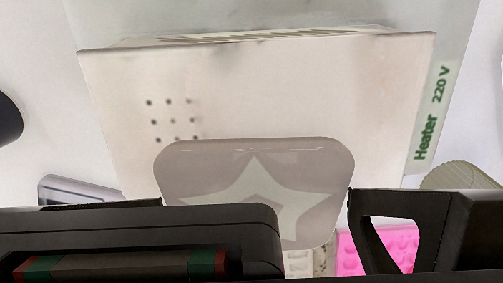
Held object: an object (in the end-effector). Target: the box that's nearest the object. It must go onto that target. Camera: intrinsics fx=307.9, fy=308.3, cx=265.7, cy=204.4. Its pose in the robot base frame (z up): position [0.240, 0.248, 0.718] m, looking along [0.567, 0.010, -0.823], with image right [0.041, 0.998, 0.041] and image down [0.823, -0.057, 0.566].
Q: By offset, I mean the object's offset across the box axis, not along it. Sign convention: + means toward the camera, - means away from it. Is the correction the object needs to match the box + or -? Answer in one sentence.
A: The correction is +.
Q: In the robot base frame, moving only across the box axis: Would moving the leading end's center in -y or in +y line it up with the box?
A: +y
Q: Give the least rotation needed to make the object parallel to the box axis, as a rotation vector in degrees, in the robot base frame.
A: [-1, -18, 0]
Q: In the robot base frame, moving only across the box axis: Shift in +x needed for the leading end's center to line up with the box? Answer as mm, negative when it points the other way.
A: -20.5
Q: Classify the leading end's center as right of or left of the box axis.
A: Left
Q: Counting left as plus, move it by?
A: -4.2 mm
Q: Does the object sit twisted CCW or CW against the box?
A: It sits twisted 2° CW.
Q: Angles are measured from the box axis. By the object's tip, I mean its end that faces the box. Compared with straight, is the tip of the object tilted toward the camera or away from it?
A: The tip is tilted 18° toward the camera.
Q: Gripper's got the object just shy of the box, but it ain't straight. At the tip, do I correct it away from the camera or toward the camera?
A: Away
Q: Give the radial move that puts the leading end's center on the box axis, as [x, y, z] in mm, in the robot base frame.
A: [-20.5, 4.5, 0.0]
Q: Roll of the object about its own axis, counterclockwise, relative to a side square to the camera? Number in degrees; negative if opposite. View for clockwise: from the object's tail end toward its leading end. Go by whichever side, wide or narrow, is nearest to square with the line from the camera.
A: 1
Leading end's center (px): (256, 200)
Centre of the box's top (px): (261, 132)
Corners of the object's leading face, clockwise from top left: (148, 139), (357, 134), (325, 239), (188, 243)
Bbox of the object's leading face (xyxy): [148, 134, 357, 243]
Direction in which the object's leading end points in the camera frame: [-0.04, -0.80, 0.60]
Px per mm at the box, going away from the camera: 1.9
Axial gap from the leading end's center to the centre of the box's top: 29.3 mm
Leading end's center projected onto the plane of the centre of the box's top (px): (255, 169)
